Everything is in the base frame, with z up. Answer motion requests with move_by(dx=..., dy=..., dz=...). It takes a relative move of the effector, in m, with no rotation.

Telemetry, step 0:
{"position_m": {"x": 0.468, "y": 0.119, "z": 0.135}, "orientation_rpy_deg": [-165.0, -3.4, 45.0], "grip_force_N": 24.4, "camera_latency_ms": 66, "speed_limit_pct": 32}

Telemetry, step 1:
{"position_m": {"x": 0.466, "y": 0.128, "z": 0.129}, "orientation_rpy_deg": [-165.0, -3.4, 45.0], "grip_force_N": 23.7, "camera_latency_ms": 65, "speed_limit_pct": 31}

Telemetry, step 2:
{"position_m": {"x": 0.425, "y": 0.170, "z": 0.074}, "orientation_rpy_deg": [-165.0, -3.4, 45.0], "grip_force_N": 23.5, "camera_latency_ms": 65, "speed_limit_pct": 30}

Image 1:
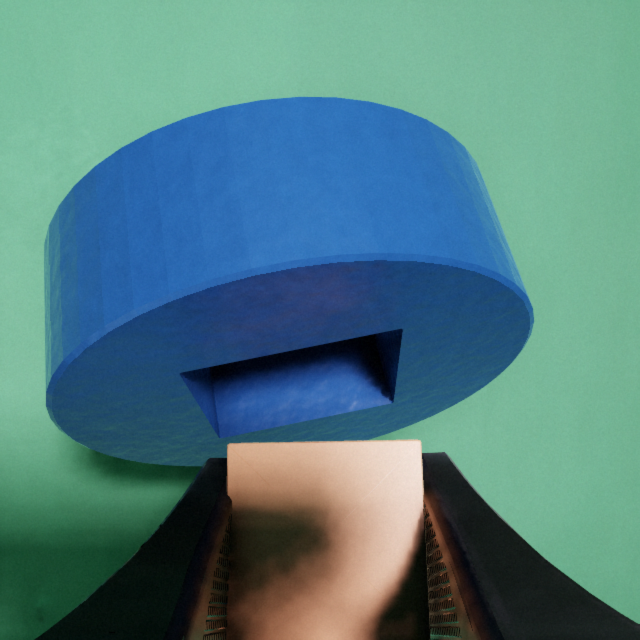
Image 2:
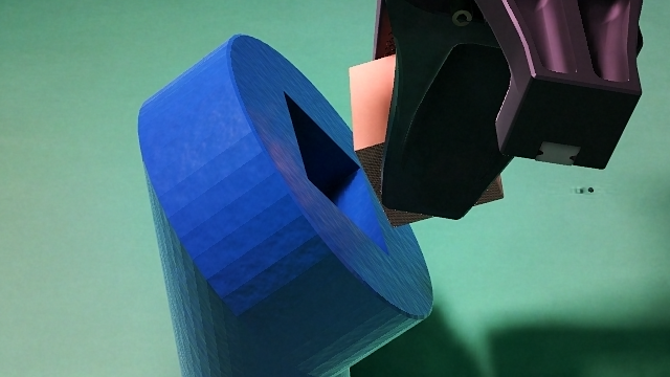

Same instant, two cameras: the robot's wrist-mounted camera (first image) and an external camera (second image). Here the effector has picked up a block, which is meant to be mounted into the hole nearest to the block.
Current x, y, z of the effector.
{"x": 0.425, "y": 0.170, "z": 0.074}
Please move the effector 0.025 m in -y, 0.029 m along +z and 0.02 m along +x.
move_by(dx=0.020, dy=-0.025, dz=0.029)
